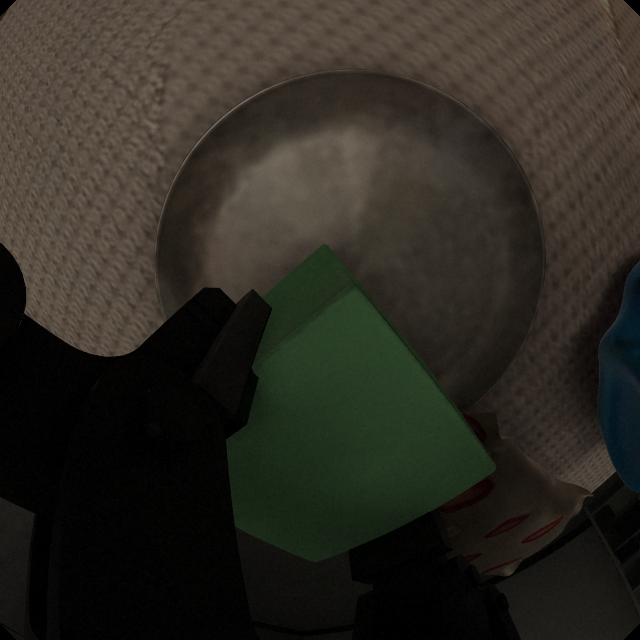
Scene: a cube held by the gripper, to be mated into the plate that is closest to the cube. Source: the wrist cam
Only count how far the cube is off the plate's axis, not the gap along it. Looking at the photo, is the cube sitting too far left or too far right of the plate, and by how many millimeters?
Too far left, 16 mm
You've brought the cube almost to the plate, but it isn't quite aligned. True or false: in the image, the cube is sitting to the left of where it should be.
True
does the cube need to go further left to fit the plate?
no
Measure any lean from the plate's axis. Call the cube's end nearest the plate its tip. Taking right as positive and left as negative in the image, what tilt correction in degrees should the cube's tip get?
3.9°
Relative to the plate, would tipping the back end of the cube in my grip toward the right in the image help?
No
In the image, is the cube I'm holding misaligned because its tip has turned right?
No
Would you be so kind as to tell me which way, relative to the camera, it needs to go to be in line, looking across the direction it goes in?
Toward the camera
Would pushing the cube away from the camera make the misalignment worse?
Yes
